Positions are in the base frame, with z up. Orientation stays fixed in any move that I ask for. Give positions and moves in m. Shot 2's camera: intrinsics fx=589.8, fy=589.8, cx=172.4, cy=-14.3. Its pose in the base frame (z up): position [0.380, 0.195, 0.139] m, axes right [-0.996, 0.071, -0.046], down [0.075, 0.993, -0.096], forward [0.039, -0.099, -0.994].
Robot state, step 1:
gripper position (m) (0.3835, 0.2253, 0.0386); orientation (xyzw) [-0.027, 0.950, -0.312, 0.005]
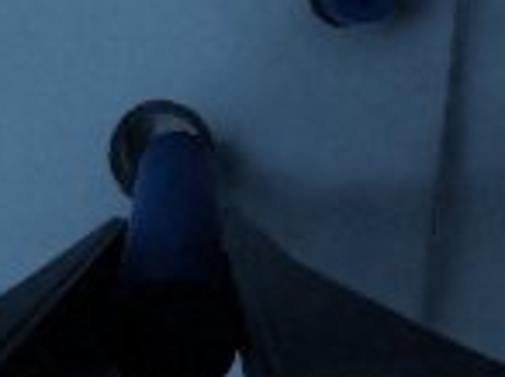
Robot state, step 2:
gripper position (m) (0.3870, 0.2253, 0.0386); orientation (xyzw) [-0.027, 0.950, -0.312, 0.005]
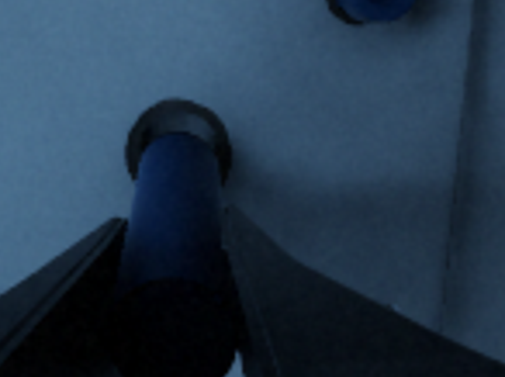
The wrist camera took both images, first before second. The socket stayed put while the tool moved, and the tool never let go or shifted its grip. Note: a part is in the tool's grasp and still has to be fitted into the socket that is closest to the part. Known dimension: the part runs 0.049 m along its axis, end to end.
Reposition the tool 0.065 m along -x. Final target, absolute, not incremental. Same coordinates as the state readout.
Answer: (0.3220, 0.2253, 0.0386)
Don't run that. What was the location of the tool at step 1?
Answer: (0.3835, 0.2253, 0.0386)
